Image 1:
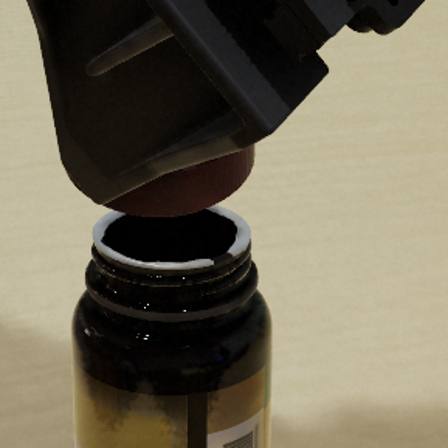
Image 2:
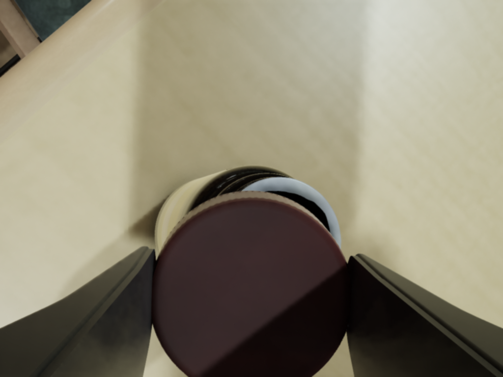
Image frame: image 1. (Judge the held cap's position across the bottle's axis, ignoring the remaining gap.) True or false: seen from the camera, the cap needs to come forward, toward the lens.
False
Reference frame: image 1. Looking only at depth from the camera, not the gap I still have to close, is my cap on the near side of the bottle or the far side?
It's on the near side.
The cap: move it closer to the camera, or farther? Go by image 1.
Farther
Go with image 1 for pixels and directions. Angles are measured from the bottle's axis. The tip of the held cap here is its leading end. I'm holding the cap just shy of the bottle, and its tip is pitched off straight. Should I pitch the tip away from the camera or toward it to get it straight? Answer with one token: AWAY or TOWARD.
TOWARD
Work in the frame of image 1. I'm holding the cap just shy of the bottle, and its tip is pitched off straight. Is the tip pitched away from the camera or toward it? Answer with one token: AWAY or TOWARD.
AWAY
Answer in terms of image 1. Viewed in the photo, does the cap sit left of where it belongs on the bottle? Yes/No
Yes
